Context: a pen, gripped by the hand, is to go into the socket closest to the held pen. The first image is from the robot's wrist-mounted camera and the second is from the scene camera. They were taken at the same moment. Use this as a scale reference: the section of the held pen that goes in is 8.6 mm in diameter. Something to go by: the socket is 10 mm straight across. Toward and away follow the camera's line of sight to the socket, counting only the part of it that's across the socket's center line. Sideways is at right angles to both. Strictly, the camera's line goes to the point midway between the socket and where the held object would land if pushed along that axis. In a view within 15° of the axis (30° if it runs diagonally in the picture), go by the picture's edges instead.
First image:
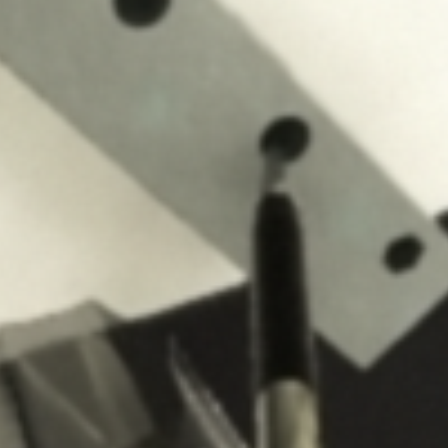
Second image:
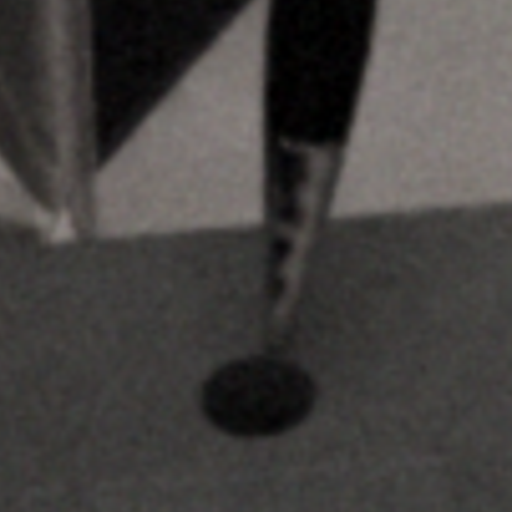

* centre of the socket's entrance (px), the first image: (285, 140)
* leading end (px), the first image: (273, 149)
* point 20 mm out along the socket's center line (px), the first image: (327, 193)
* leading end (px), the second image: (278, 351)
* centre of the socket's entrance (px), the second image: (258, 395)
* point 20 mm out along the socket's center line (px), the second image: (241, 210)
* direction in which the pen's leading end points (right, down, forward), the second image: [-0.10, 0.93, 0.35]
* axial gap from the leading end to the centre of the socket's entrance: 2.6 mm
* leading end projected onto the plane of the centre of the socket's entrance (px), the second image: (279, 374)
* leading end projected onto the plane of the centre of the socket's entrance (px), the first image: (268, 143)
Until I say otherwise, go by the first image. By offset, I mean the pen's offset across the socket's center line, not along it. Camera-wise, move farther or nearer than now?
Farther
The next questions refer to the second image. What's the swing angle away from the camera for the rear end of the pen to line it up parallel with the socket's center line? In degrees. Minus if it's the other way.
-15.8
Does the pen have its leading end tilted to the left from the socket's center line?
yes
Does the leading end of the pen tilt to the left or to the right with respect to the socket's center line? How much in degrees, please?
left, 11.0°
